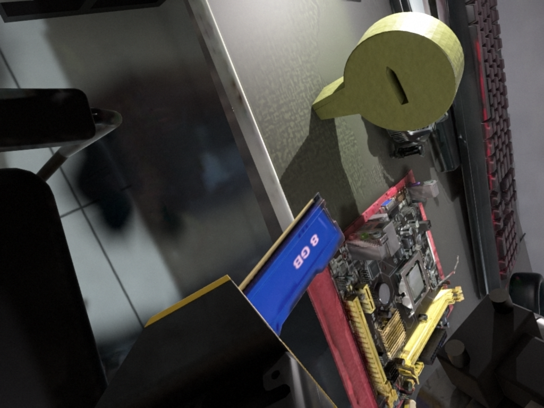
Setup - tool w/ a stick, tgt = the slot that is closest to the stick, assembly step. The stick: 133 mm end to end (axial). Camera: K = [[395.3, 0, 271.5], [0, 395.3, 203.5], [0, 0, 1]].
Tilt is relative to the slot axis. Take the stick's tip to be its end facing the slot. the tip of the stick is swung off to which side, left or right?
right
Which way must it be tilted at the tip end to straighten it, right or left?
left
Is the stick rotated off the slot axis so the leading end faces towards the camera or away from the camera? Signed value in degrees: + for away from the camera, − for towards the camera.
3
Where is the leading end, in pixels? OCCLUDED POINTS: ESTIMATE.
(330, 215)
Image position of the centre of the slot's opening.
(396, 85)
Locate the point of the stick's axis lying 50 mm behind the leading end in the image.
(282, 278)
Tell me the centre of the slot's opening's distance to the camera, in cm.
32.8 cm
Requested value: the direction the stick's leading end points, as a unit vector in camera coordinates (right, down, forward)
[0.55, -0.60, 0.57]
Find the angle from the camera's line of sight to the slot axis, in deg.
34°
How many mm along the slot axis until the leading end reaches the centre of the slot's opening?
137.2 mm
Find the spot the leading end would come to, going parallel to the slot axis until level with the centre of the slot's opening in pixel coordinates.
(396, 85)
